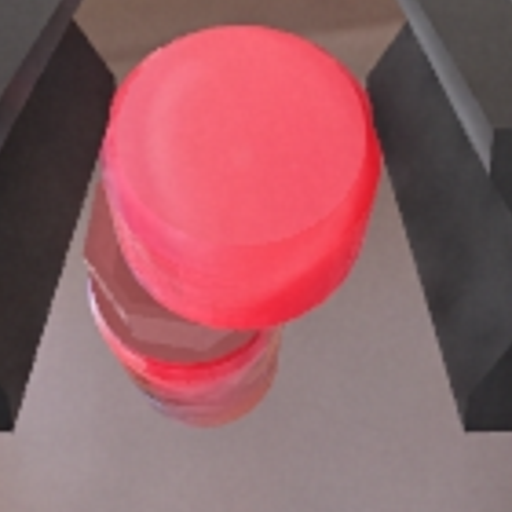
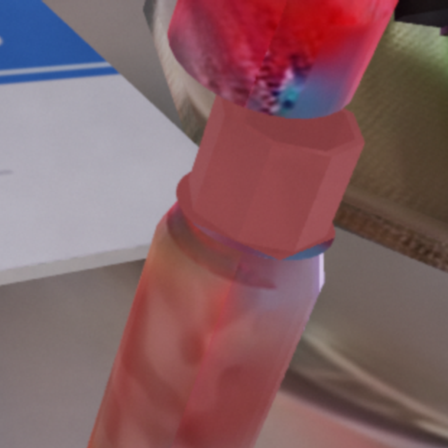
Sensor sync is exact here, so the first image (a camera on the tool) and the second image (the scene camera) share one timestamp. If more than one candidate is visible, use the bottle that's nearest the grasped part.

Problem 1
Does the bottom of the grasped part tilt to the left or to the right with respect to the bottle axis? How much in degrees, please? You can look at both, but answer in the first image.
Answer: left, 1 degree
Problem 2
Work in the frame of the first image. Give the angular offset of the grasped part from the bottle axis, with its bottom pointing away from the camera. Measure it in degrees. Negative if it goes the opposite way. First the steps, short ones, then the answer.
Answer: Bottom at (241, 211)
20 mm back along its center line: (241, 127)
If it were straight, that would be at (240, 151)
The difference has a component of 24.4 px further from the camera
At about 9.5 px/mm, that's 24.4 / 9.5 = 2.6 mm
Its upper end leans asin(2.6 / 20) = 7° that way, so its bottom points nearer to the camera
Answer: -7
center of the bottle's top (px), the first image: (177, 231)
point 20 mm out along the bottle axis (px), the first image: (166, 179)
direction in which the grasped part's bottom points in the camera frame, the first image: [-0.01, 0.47, 0.88]
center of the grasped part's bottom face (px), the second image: (261, 59)
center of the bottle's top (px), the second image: (291, 114)
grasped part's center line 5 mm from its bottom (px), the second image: (272, 30)
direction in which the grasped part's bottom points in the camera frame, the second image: [-0.23, 0.70, 0.68]
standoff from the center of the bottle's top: 8.5 mm
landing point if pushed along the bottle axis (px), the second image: (244, 109)
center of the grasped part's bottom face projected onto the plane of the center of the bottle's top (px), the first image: (241, 231)
